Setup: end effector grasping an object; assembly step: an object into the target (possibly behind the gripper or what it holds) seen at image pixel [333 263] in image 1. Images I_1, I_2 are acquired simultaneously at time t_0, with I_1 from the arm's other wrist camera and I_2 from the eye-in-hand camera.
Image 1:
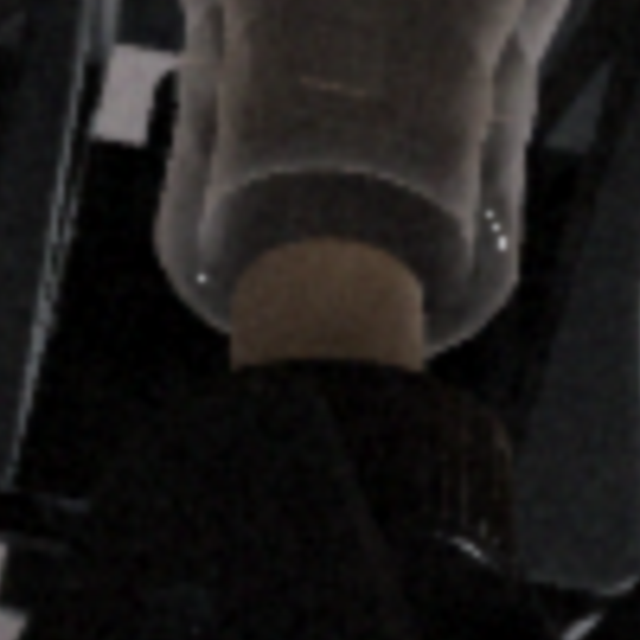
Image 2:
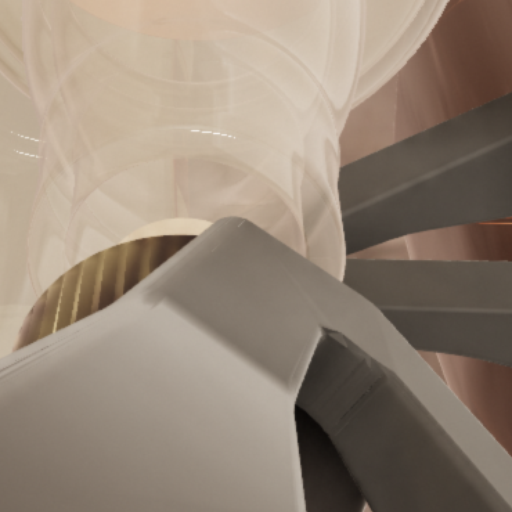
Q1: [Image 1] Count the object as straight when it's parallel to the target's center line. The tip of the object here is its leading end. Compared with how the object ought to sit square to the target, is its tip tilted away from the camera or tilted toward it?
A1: Toward it

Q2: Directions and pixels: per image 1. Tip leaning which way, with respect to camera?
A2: Toward the camera.

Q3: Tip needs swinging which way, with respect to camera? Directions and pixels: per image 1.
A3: Away from the camera.

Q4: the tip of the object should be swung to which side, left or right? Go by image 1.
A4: right

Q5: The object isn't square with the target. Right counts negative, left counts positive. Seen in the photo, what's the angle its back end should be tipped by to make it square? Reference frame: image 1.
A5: 5°

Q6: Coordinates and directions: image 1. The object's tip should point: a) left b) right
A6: b
